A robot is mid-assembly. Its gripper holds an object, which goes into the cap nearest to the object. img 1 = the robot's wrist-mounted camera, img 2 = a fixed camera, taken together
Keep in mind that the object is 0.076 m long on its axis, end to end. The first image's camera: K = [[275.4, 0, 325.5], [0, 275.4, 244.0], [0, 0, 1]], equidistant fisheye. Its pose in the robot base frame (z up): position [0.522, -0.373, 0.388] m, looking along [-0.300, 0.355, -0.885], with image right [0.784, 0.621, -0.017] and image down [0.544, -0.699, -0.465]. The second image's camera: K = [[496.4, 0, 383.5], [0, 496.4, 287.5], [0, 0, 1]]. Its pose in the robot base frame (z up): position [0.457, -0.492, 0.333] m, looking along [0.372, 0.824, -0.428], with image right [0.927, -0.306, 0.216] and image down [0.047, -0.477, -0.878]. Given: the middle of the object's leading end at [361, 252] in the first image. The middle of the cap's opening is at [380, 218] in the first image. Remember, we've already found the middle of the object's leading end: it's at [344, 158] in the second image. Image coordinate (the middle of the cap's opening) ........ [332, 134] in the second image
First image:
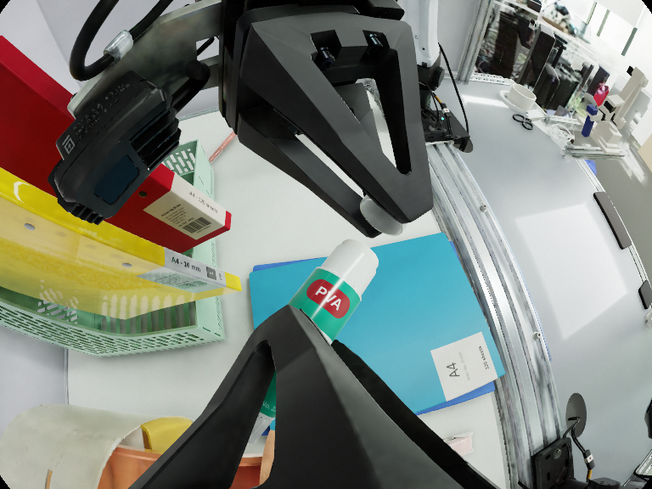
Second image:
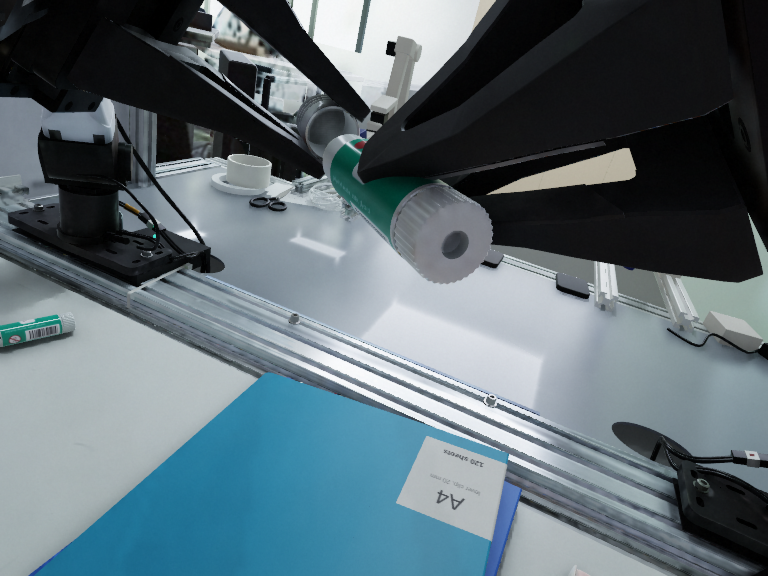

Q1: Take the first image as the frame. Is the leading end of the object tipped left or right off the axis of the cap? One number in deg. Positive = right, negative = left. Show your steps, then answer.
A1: Leading end at [361, 252]
20 mm back along its center line: [330, 295]
If it were straight, that would be at [327, 294]
The difference has a component of 2.5 px right
At about 2.91 px/mm, that's 2.5 / 2.91 = 0.9 mm
Its back end leans asin(0.9 / 20) = 3° that way, so its leading end points left
So: -3
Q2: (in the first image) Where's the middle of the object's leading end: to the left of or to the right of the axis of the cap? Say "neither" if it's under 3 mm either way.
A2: neither
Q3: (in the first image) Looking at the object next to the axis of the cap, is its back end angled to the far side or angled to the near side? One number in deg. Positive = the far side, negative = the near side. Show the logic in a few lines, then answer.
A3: Leading end at [361, 252]
20 mm back along its center line: [330, 295]
If it were straight, that would be at [327, 294]
The difference has a component of 0.9 px to the near side
At about 0.54 px/mm, that's 0.9 / 0.54 = 1.7 mm
Its back end leans asin(1.7 / 20) = 5° that way, so its leading end points to the far side
So: -5
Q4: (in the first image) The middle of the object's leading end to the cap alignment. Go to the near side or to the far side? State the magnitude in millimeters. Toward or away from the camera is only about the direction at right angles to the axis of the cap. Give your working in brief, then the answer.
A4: The first image: leading end at [361, 252], cap at [380, 218]
The second image: leading end at [344, 158], cap at [332, 134]
Let g be the gap along the axis, d the offset away from the first image's camera, and s the offset to the right in the first image
s ≈ 2.3 mm
In the first image it looks 14.5 mm out along the axis: 0.87 g + 0.5 d - 0.01 s = 14.5
In the second image it looks -1.9 mm across the axis (right is positive): -0.88 d + 0.47 s = -1.9
Solving: g = 14.7 mm, d = 3.4 mm
So: 3.4 mm to the near side
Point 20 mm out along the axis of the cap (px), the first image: [349, 256]
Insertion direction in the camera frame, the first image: [0.62, -0.72, 0.32]
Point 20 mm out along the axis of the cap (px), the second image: [346, 151]
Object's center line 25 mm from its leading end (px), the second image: [370, 179]
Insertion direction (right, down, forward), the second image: [-0.30, -0.51, 0.80]
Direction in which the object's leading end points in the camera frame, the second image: [-0.37, -0.45, 0.81]
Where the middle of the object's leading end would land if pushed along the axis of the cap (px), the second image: [335, 145]
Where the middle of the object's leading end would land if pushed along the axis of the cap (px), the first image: [382, 225]
